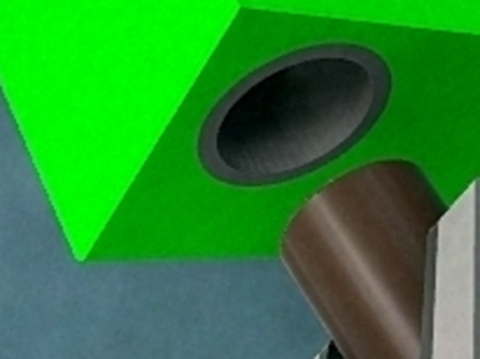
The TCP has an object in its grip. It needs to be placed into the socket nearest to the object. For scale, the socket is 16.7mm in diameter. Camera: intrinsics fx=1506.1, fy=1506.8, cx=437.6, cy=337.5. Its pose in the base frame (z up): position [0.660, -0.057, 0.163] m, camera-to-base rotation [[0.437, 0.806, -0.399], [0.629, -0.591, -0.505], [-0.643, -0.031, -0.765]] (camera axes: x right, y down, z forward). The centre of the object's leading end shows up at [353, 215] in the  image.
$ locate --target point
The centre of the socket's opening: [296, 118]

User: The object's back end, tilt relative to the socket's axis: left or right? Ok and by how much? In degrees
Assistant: Right, 4 degrees
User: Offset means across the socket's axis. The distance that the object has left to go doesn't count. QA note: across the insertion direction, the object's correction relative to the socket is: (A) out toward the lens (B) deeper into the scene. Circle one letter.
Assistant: B
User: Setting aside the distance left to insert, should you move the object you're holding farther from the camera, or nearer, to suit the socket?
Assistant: Farther
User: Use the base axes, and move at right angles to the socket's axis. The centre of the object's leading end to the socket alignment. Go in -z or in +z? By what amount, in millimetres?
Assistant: -z, 0.6 mm
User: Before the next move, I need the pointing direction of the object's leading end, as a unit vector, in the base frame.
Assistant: [-1.00, -0.07, 0.03]
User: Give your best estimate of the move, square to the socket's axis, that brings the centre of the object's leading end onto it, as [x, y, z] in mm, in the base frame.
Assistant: [0.0, -0.9, -0.6]
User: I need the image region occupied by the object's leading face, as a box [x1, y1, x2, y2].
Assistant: [278, 156, 425, 271]
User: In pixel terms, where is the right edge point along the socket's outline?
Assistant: [371, 78]
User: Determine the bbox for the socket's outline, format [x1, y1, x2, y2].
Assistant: [216, 57, 373, 174]
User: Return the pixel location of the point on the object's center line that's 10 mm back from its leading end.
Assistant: [405, 296]
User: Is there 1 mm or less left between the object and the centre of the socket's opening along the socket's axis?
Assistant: No
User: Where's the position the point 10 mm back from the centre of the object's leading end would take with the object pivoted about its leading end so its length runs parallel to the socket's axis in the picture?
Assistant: [398, 300]
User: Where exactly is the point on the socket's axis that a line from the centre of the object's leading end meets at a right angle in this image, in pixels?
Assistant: [351, 222]
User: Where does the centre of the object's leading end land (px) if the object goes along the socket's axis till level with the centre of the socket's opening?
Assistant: [297, 111]
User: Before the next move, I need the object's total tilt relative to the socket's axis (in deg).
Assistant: 4 degrees
